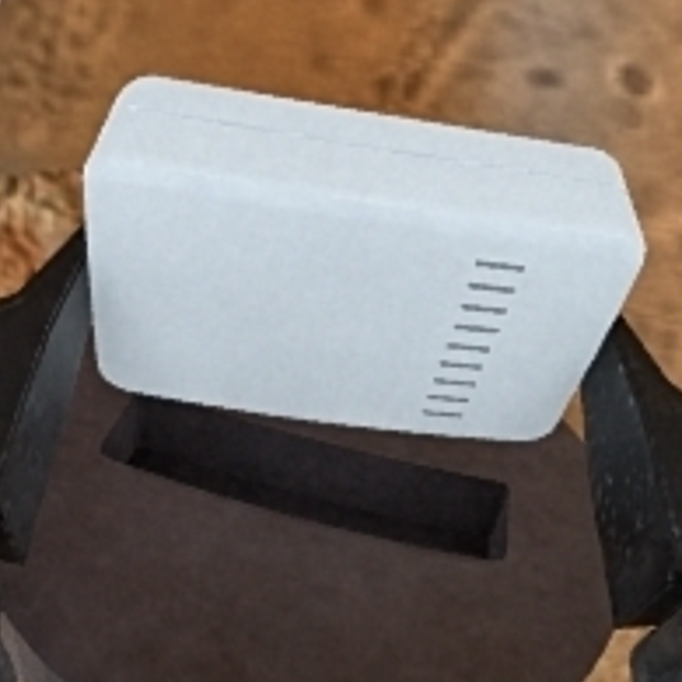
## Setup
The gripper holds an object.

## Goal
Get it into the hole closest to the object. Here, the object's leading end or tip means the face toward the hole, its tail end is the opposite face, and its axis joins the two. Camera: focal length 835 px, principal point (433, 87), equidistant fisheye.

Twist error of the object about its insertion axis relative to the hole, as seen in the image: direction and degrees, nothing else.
counterclockwise 11°

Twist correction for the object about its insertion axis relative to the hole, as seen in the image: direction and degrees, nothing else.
clockwise 11°

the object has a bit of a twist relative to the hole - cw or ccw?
ccw

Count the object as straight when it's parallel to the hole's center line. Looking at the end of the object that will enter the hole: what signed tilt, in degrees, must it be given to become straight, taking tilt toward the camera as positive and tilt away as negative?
15°
